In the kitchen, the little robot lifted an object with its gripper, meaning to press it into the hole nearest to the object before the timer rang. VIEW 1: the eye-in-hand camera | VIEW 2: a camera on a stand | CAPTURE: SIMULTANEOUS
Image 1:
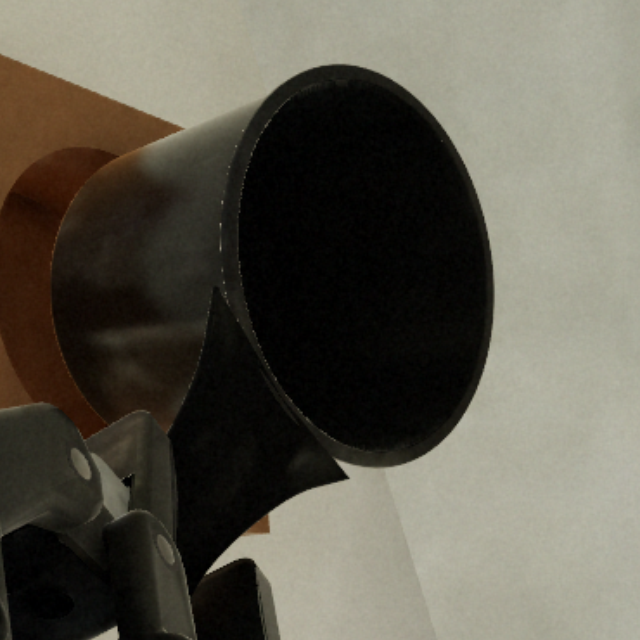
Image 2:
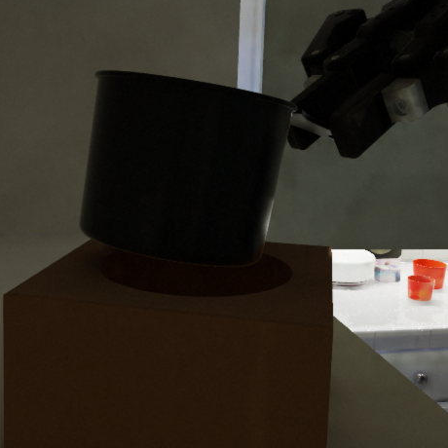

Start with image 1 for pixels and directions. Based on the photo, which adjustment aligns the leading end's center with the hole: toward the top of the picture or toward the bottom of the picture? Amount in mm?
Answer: Up, 3.7 mm
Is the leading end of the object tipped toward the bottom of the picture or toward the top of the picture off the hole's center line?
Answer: Up
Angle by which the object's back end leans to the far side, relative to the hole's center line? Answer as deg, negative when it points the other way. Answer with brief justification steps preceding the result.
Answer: If it were straight, the object would be seen about 50° from end-on
It's seen about 41° from end-on
Its back end leans 50 - 41 = 9° to the near side, so its leading end points to the far side
So: -9
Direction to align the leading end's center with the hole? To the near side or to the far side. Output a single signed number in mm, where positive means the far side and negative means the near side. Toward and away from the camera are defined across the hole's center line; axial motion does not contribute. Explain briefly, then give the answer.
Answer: Image 1: leading end at [167, 302], hole at [114, 301]
Image 2: leading end at [169, 246], hole at [194, 266]
Let g be the gap along the axis, d the offset away from image 1's camera, and s the offset downward in image 1
s ≈ 3.7 mm
In image 1 it looks 11.7 mm out along the axis: 0.74 g + 0.67 d - 0.01 s = 11.7
In image 2 it looks -10.2 mm across the axis (right is positive): -0.98 d - 0.18 s = -10.2
Solving: g = 7.1 mm, d = 9.7 mm
So: -9.7
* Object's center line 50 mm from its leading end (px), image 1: [332, 271]
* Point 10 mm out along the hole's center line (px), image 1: [146, 291]
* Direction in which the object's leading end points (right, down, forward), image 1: [-0.59, 0.09, 0.80]
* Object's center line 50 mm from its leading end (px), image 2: [191, 117]
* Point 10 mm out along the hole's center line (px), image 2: [195, 240]
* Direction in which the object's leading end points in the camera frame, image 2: [-0.17, 0.98, 0.04]
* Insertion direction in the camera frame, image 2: [-0.02, 0.99, 0.12]
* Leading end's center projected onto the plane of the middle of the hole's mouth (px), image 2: [168, 264]
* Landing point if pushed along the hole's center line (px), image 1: [145, 308]
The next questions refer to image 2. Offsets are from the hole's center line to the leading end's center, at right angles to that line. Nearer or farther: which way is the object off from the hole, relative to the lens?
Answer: Farther
